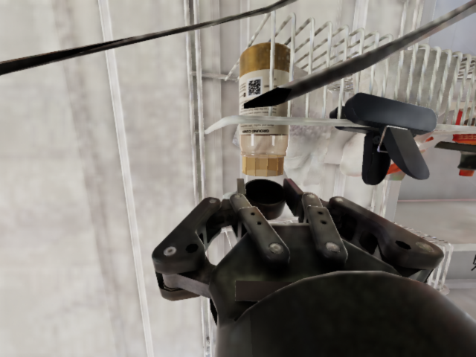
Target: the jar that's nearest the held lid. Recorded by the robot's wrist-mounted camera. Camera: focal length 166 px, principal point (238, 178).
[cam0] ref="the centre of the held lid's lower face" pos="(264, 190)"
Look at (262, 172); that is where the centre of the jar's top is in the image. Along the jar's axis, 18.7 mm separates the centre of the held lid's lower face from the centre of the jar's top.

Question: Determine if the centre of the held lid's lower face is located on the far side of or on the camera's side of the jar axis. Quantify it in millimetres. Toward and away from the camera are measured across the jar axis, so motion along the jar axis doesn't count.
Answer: Unclear from this view: probably between 6.0 mm to the camera's side and 17.0 mm to the far side. I'd look again from closer, or from another side.
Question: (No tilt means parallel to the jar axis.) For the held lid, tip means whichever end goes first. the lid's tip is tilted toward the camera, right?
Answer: yes
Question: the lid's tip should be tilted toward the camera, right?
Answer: no
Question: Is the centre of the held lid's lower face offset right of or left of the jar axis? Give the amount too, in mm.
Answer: 2.4 mm right
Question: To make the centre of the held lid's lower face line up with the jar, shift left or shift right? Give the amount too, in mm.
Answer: 2.4 mm left
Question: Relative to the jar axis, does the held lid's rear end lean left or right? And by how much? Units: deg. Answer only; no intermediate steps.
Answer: 5 degrees left
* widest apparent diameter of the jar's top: 41 px
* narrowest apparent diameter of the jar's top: 7 px
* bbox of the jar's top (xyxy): [242, 169, 283, 176]
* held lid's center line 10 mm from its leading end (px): (263, 198)
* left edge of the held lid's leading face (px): (242, 188)
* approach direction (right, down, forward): [0.00, -0.98, -0.21]
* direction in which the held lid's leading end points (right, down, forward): [0.03, -0.84, -0.53]
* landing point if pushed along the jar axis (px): (265, 172)
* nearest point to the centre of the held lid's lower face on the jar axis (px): (261, 191)
